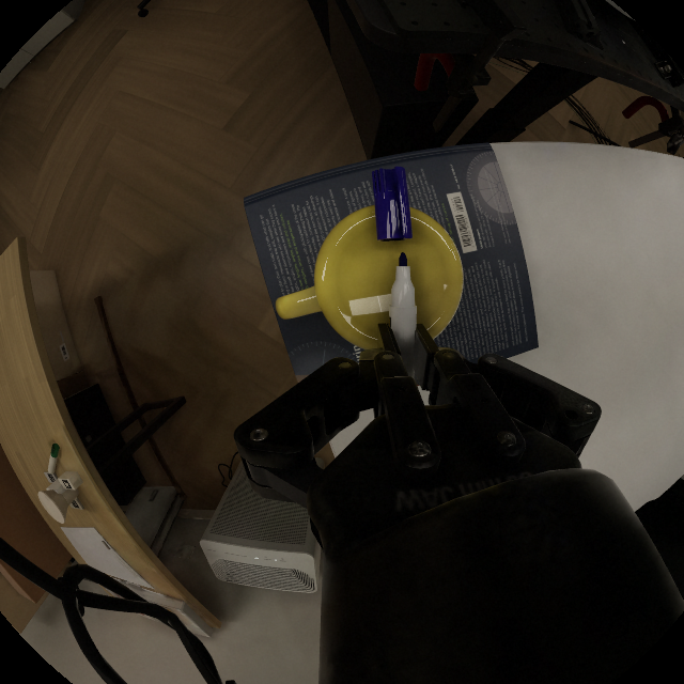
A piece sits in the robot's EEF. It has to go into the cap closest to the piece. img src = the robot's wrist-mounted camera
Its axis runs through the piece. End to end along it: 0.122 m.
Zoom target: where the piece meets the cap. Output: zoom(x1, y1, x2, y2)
zoom(350, 210, 460, 320)
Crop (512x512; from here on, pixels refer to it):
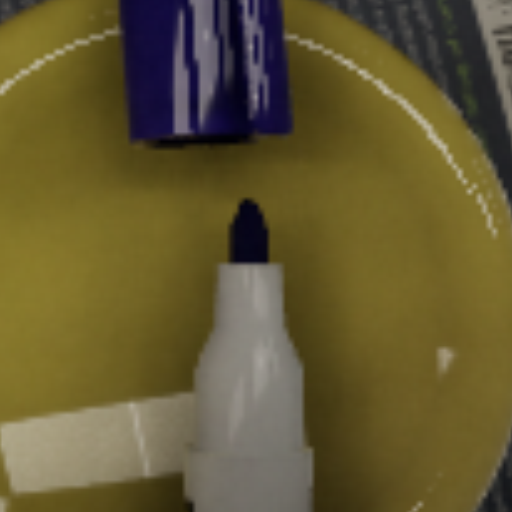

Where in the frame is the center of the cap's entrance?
(198, 141)

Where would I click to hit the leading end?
(248, 198)

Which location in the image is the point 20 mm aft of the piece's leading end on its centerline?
(249, 373)

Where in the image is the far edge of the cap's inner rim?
(199, 146)

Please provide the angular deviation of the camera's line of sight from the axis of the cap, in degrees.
85°

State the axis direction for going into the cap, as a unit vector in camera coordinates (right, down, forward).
[-0.08, -0.97, -0.24]

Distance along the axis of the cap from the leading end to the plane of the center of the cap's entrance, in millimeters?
6.7 mm

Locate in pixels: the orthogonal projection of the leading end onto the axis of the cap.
(202, 200)

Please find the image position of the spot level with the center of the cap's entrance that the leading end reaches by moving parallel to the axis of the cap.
(244, 139)
